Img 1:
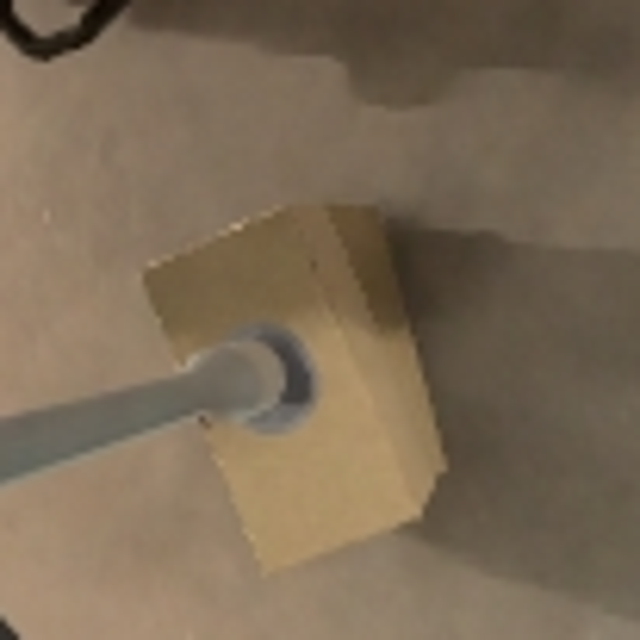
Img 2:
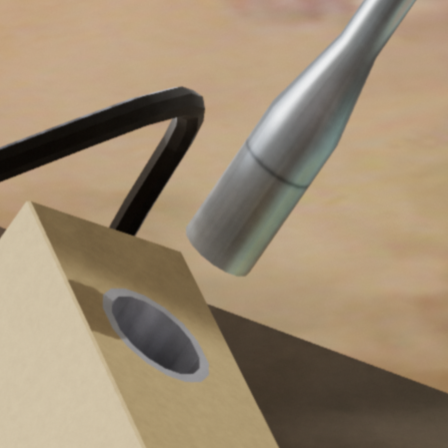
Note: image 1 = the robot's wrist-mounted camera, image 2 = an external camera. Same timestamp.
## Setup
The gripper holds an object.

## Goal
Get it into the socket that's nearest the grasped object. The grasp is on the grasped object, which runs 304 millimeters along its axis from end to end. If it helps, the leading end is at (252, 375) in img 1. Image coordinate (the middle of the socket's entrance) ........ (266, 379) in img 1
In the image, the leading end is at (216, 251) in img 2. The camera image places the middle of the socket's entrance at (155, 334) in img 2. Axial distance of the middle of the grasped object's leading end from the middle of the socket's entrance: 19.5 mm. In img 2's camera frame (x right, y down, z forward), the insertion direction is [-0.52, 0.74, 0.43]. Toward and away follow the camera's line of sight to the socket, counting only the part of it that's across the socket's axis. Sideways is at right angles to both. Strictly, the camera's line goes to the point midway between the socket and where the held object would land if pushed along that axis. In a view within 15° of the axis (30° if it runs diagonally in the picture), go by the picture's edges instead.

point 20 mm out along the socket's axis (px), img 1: (249, 389)
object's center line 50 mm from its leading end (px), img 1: (189, 387)
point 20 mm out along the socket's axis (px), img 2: (215, 254)
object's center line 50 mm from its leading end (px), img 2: (362, 31)
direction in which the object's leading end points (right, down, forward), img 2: [-0.50, 0.79, 0.37]
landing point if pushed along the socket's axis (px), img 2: (159, 329)
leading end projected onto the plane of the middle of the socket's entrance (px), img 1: (269, 366)

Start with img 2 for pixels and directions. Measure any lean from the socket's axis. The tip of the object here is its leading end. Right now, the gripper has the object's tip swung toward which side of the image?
Right

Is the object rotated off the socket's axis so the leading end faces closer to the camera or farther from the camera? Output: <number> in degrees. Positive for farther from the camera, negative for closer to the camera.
-3

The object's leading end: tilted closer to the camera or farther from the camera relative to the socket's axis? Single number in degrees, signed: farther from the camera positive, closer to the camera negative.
-3

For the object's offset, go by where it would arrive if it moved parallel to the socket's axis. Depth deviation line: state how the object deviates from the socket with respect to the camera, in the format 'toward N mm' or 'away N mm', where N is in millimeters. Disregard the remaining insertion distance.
away 2.9 mm

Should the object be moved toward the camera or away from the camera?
toward the camera
